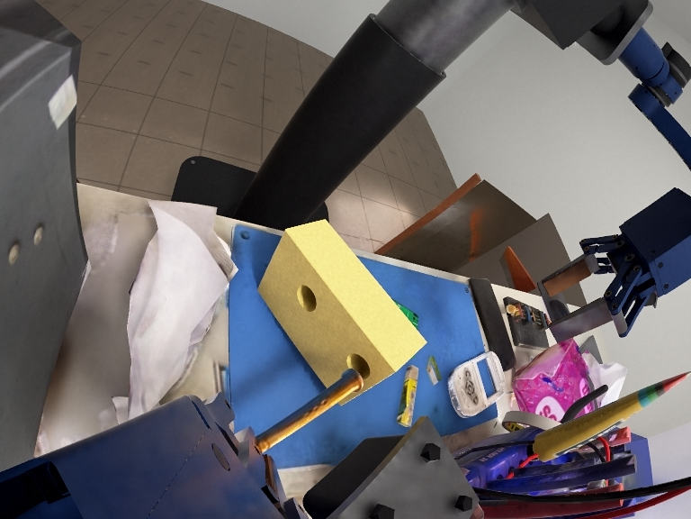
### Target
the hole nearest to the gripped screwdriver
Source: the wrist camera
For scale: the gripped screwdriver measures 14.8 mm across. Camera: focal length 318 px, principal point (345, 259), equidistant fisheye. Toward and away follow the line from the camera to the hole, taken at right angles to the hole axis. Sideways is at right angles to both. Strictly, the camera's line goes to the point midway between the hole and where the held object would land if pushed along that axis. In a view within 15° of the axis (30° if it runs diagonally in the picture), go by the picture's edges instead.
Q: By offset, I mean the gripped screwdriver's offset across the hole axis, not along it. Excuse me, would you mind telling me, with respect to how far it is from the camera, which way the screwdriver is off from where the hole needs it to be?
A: Too near the camera

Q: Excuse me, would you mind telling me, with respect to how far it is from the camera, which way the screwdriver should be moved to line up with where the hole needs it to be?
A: Farther from the camera

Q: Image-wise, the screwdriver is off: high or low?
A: Low

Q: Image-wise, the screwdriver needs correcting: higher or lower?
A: Higher

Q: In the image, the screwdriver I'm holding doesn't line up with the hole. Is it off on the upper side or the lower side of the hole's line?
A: lower

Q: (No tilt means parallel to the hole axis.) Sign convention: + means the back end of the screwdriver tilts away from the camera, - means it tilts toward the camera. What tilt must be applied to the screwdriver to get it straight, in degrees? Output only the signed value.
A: -11

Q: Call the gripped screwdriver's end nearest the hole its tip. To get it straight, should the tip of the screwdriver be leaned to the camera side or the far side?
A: Lean it 11° to the far side.
